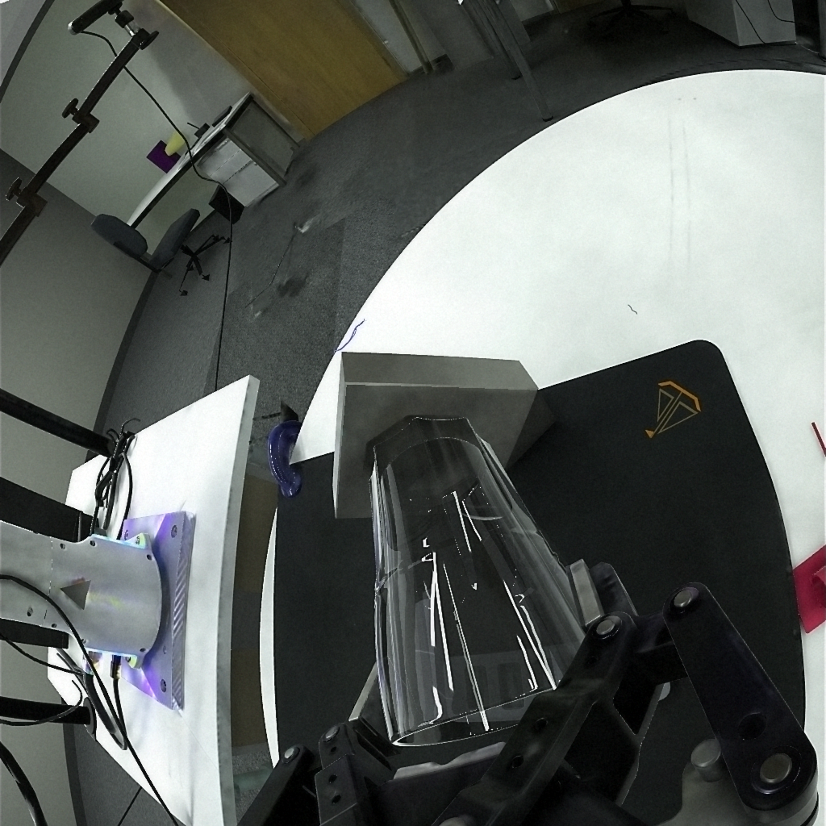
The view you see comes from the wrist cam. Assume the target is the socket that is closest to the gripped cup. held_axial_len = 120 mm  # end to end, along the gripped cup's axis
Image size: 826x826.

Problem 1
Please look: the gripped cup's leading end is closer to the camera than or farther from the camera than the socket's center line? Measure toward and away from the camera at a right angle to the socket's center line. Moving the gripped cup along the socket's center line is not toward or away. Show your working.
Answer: Leading end at (429, 461), socket at (421, 460)
Gap along the axis ≈ 16.5 mm
Pushed straight in, it lands at (421, 438)
Its miss has a component of 20.7 px closer to the camera
Scale that way ≈ 1.34 px/mm
Offset = 20.7 / 1.34 = 15.4 mm
Answer: Closer
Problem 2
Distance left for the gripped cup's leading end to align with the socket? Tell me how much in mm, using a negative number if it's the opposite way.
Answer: +3.3
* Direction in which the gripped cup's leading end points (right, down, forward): [-0.19, -0.62, 0.76]
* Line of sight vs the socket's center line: 47 degrees
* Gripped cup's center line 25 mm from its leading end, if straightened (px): (441, 502)
